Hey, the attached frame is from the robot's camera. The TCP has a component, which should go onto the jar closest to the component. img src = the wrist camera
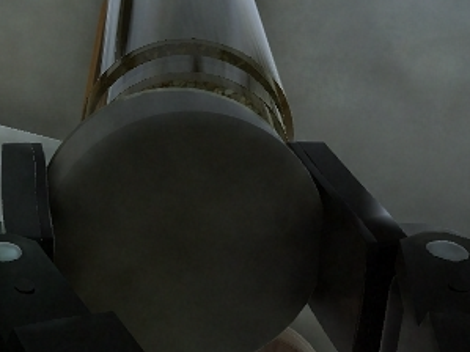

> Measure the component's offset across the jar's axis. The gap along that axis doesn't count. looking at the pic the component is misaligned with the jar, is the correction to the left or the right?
to the right
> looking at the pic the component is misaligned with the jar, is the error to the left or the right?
to the left
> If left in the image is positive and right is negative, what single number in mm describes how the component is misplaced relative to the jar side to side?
+3.6 mm
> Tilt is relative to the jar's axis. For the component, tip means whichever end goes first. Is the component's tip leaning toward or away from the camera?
It's leaning away from the camera.
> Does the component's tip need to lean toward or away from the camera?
It needs to lean toward the camera.
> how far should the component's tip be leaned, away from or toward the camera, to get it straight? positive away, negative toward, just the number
-6°
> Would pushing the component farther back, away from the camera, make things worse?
No
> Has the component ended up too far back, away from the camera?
No
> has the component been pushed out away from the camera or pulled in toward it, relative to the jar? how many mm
pulled in toward the camera, 3.3 mm
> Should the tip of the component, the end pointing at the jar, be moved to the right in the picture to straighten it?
Yes
